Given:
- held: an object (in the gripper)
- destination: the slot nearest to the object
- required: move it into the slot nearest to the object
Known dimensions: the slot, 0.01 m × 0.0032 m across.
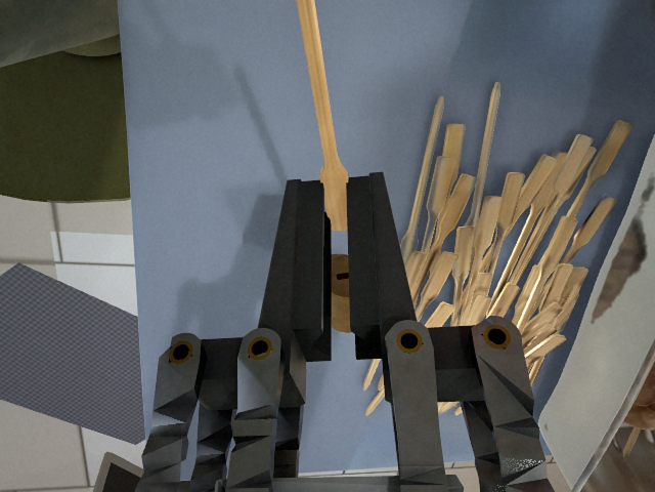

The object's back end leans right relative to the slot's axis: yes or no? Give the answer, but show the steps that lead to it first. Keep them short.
Leading end at (342, 228)
50 mm back along its center line: (324, 117)
If it were straight, that would be at (342, 109)
The difference has a component of 17.5 px left
At about 3.52 px/mm, that's 17.5 / 3.52 = 5.0 mm
Its back end leans asin(5.0 / 50) = 6° that way, so its leading end points right
Answer: no
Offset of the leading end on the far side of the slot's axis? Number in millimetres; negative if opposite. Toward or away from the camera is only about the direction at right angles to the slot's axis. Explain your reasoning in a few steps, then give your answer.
Leading end at (342, 228), slot at (348, 275)
Gap along the axis ≈ 29.3 mm
Pushed straight in, it lands at (342, 275)
Its miss has a component of 0.5 px toward the camera
Scale that way ≈ 1.92 px/mm
Offset = 0.5 / 1.92 = 0.3 mm
Answer: -0.3
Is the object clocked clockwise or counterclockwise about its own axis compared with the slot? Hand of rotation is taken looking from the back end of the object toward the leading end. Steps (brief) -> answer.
Across its leading end, its midline runs from (330, 228) to (354, 228)
Matched to the slot, that would run from (330, 230) to (354, 225)
So it's rolled about 17° clockwise
Answer: clockwise
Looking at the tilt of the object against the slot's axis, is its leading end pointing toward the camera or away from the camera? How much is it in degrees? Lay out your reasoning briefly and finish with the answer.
If it were straight, the object would be seen about 43° from end-on
It's seen about 39° from end-on
Its back end leans 43 - 39 = 4° toward the camera, so its leading end points away from the camera
Answer: 4° away
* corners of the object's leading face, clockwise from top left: (330, 225), (354, 226), (354, 230), (329, 230)
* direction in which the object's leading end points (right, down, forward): [0.13, 0.59, 0.80]
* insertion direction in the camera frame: [0.02, 0.65, 0.76]
